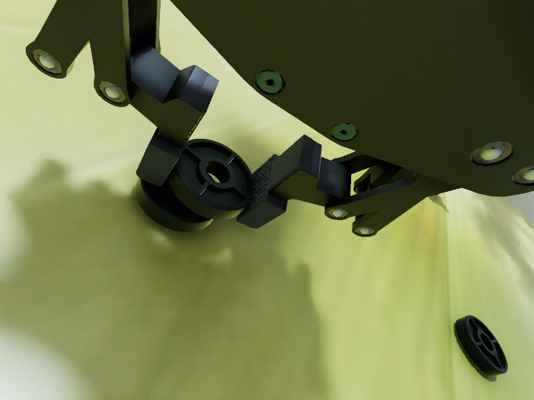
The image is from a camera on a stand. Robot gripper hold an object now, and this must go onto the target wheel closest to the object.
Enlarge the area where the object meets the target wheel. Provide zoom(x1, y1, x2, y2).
zoom(90, 80, 290, 280)
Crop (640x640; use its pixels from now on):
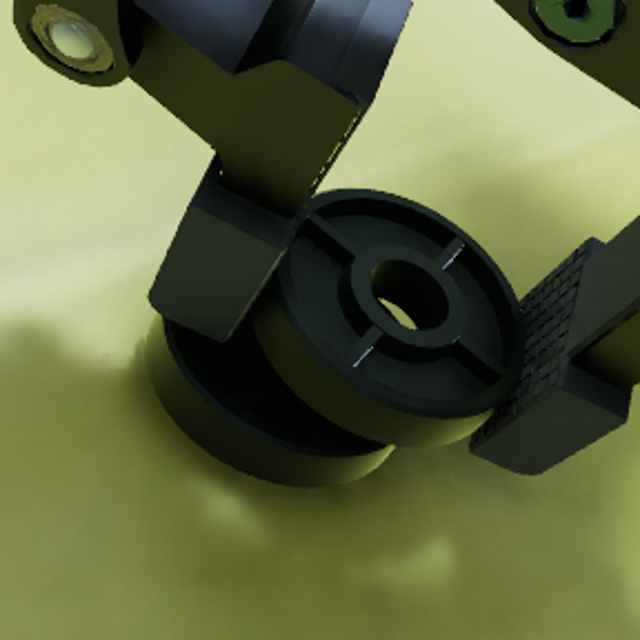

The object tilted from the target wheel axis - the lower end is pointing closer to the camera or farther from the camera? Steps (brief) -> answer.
If it were straight, the object would be seen about 50° from end-on
It's seen about 45° from end-on
Its tail end leans 50 - 45 = 5° closer to the camera, so its lower end points farther from the camera
So: Farther

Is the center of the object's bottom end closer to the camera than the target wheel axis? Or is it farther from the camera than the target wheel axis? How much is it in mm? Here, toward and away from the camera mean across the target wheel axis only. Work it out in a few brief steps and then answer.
Lower end at (382, 331), target wheel at (304, 342)
Gap along the axis ≈ 5.3 mm
Pushed straight on, it lands at (359, 364)
Its miss has a component of 11.1 px farther from the camera
Scale that way ≈ 6.72 px/mm
Offset = 11.1 / 6.72 = 1.7 mm
So: Farther, 1.7 mm

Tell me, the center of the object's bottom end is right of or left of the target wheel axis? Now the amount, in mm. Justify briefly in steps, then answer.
Lower end at (382, 331), target wheel at (304, 342)
Gap along the axis ≈ 5.3 mm
Pushed straight on, it lands at (359, 364)
Its miss has a component of 58.0 px right
Scale that way ≈ 10.2 px/mm
Offset = 58.0 / 10.2 = 5.7 mm
So: Right, 5.7 mm
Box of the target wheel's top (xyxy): [165, 241, 424, 455]
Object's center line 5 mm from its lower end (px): (405, 301)
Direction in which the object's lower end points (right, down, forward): [-0.55, 0.53, 0.64]
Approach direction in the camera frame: [-0.55, 0.60, 0.58]
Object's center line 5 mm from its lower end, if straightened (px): (405, 298)
